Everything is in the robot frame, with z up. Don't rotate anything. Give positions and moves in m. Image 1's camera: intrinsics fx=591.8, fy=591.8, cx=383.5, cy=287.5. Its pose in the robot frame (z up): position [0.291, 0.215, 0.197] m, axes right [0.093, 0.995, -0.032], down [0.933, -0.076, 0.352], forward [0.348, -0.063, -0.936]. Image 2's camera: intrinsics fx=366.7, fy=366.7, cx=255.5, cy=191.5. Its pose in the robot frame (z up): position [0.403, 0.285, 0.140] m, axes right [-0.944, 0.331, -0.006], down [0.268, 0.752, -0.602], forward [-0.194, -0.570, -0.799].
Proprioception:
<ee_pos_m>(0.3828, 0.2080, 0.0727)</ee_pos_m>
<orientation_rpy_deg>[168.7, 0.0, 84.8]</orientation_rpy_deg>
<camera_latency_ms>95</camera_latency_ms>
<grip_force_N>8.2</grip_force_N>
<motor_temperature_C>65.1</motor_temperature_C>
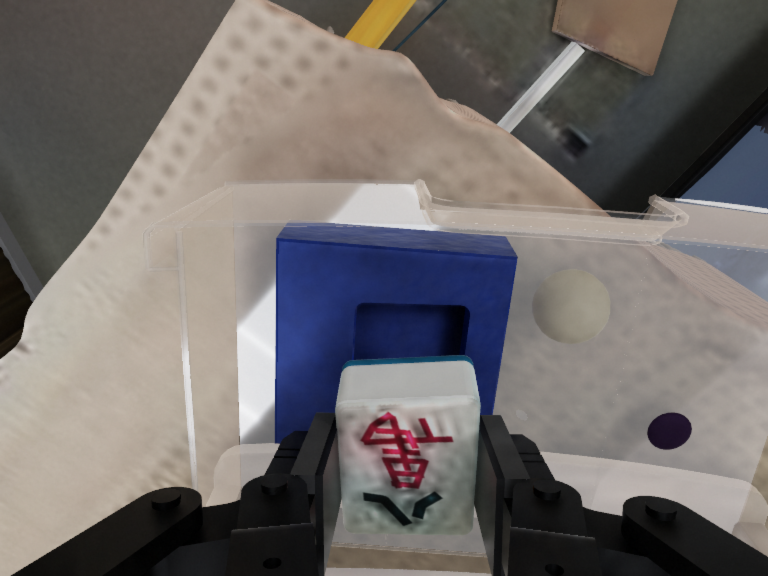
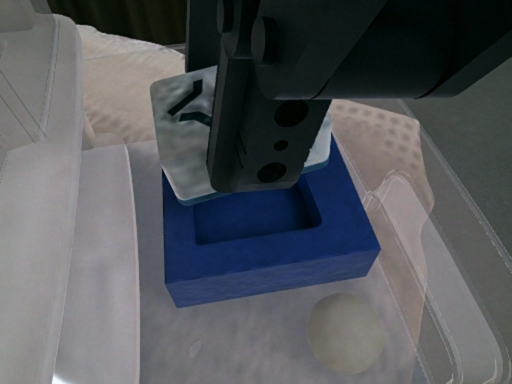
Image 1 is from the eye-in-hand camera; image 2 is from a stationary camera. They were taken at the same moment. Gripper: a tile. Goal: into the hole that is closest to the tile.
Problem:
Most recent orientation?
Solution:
[168.7, 0.0, 84.8]
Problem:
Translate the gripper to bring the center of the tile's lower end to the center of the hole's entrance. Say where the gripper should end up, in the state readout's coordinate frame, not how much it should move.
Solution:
(0.3806, 0.2081, 0.0465)
